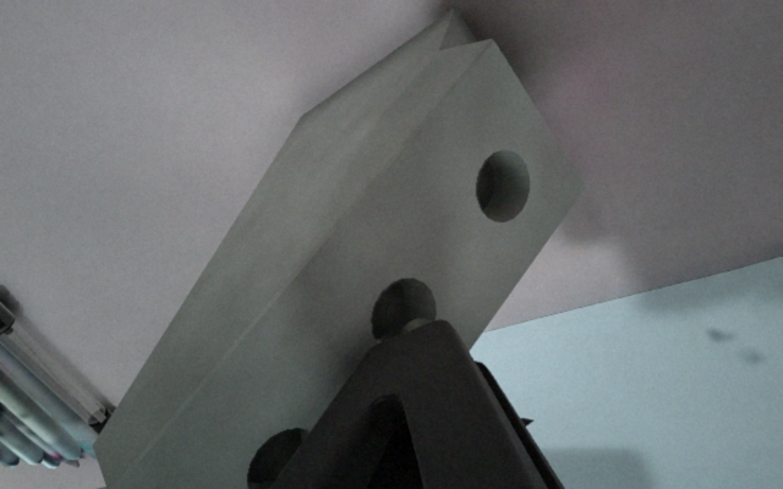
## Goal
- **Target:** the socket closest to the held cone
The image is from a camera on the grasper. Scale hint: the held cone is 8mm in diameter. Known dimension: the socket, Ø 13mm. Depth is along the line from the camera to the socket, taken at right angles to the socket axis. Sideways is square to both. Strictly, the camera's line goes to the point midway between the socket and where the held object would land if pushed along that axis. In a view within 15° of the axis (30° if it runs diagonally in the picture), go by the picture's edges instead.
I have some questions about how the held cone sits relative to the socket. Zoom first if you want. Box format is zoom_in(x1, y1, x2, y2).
zoom_in(340, 250, 520, 430)
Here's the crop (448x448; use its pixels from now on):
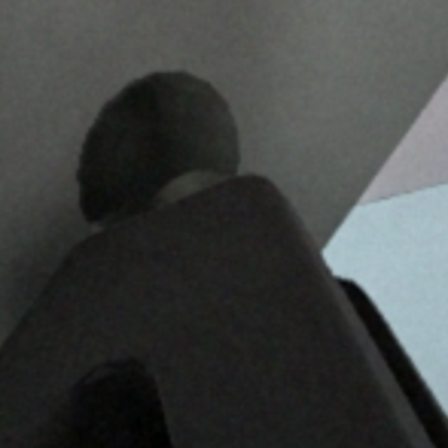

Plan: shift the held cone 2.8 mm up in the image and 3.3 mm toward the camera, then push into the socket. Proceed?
No. Swing the held cone's tail end 10.0° up in the image and 3.4° away from the camera, pivoting on its leading end. Then make that move, and guide it straight in.

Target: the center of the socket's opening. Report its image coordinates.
(161, 166)

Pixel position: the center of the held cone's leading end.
(191, 224)

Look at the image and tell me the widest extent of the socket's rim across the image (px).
196 px

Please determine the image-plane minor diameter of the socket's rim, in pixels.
155 px

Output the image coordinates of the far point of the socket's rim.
(231, 196)

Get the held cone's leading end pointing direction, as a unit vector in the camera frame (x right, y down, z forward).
[-0.42, -0.26, 0.87]

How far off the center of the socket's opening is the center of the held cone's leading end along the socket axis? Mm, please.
1.1 mm
